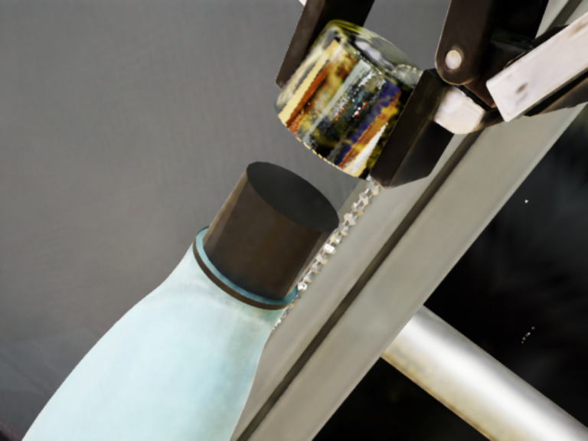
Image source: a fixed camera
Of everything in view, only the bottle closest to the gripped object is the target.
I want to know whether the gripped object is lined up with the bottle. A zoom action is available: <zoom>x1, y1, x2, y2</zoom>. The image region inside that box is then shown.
<zoom>150, 30, 460, 340</zoom>
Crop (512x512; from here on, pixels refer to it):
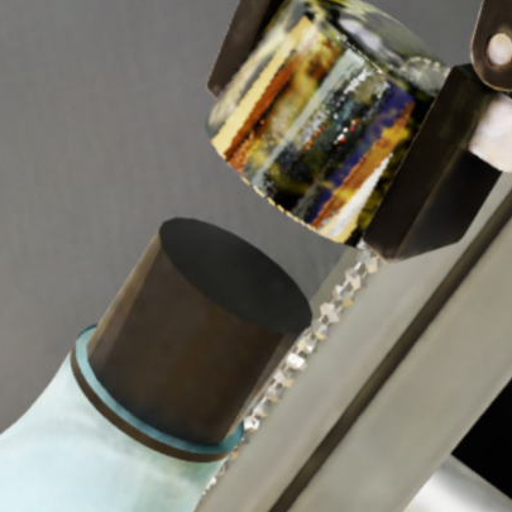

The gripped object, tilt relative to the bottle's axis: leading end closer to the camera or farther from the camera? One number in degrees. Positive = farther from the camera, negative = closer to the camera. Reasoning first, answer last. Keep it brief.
If it were straight, the gripped object would be seen about 72° from end-on
It's seen about 74° from end-on
Its rear end leans 74 - 72 = 2° farther from the camera, so its leading end points closer to the camera
So: -2

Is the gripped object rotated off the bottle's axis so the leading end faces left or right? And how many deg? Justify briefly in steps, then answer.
Leading end at (292, 180)
30 mm back along its center line: (394, 45)
If it were straight, that would be at (385, 40)
The difference has a component of 9.9 px right
At about 5.85 px/mm, that's 9.9 / 5.85 = 1.7 mm
Its rear end leans asin(1.7 / 30) = 3° that way, so its leading end points left
So: left, 3°

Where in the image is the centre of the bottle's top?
(237, 272)

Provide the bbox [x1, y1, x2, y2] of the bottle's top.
[158, 217, 313, 332]

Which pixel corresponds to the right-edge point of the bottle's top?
(312, 323)

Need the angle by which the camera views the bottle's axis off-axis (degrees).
67°

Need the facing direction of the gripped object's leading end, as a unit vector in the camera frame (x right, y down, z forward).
[-0.56, 0.73, 0.38]

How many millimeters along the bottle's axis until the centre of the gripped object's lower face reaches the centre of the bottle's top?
20.9 mm

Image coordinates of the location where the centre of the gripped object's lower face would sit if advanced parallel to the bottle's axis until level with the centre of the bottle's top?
(233, 269)
